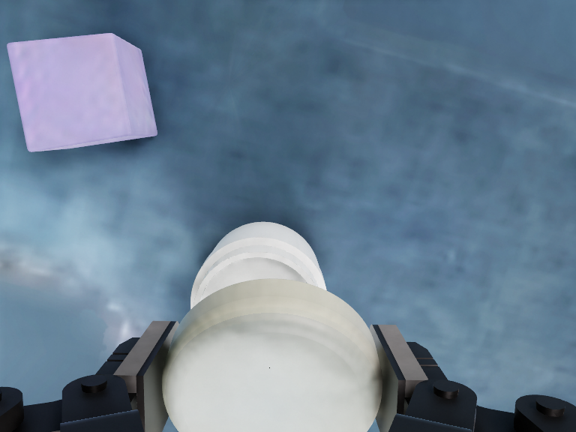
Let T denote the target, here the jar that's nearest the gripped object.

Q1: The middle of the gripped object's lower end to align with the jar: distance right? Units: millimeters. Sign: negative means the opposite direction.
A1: -6.0
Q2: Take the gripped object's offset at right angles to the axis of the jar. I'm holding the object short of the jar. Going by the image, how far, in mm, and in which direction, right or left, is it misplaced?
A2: 6.0 mm, right
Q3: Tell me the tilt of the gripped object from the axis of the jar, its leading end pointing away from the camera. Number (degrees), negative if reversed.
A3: -16
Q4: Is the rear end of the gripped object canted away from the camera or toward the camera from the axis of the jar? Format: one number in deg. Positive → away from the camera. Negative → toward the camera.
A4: 16
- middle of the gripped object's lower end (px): (273, 365)
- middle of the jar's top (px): (257, 315)
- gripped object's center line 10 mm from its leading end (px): (272, 393)
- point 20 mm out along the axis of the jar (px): (254, 338)
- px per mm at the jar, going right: 3.0
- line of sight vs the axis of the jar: 20°
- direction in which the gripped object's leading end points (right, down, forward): [0.00, -0.43, 0.90]
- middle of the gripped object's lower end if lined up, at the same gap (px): (250, 365)
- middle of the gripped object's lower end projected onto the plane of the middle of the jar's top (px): (275, 315)
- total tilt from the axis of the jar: 16°
